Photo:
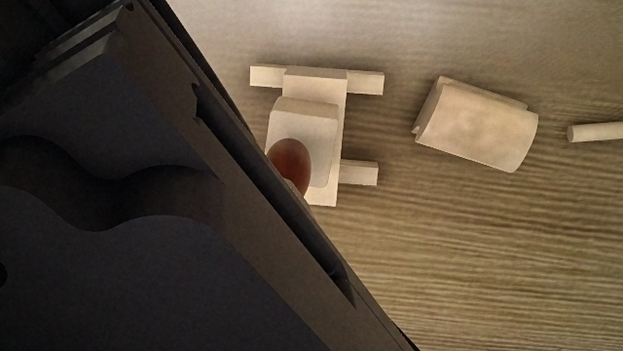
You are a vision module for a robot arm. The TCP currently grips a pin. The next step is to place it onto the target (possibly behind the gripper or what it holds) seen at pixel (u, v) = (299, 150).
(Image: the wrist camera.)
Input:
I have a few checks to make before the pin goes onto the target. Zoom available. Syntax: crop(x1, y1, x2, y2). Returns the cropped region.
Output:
crop(210, 80, 380, 250)
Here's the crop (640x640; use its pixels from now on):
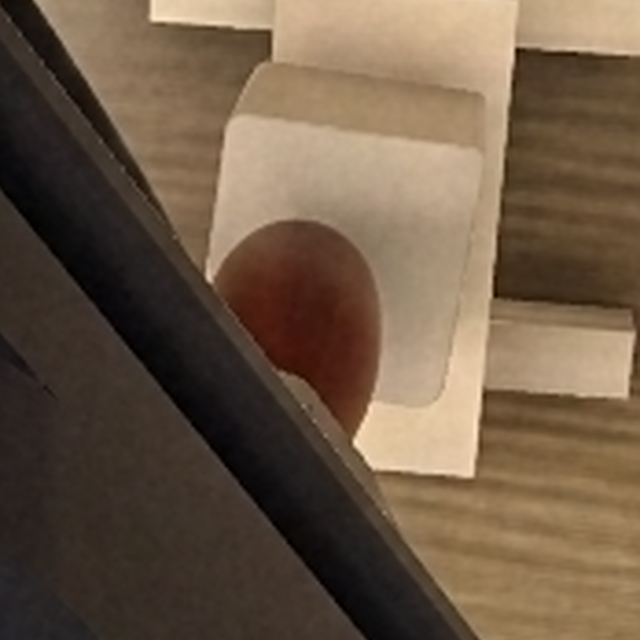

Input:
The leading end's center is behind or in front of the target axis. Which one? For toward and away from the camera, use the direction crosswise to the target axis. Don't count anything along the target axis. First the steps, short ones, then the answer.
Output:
Leading end at (297, 288), target at (336, 264)
Gap along the axis ≈ 1.8 mm
Pushed straight on, it lands at (299, 283)
Its miss has a component of 27.8 px away from the viewer
Scale that way ≈ 8.71 px/mm
Offset = 27.8 / 8.71 = 3.2 mm
Final answer: behind

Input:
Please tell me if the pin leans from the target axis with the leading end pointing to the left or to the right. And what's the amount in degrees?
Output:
2° left
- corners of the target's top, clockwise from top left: (228, 106), (487, 150), (439, 414), (192, 373)
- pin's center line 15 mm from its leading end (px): (289, 340)
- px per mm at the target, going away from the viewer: 8.8
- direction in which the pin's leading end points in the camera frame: [0.02, -0.38, 0.92]
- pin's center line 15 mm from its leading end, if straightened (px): (285, 334)
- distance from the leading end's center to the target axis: 4.7 mm
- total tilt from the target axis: 3°
